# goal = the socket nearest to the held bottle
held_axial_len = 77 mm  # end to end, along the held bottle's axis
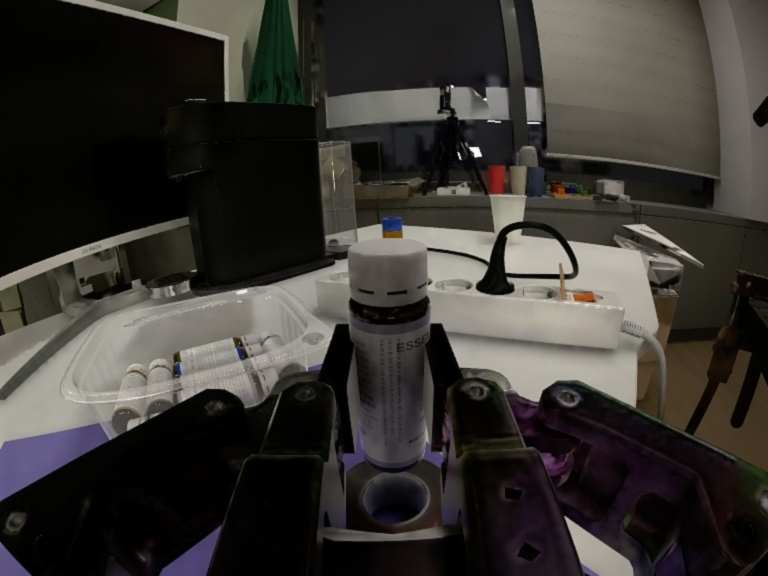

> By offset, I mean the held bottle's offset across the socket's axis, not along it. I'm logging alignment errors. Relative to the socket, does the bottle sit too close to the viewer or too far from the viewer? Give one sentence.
It sits too far from the viewer.
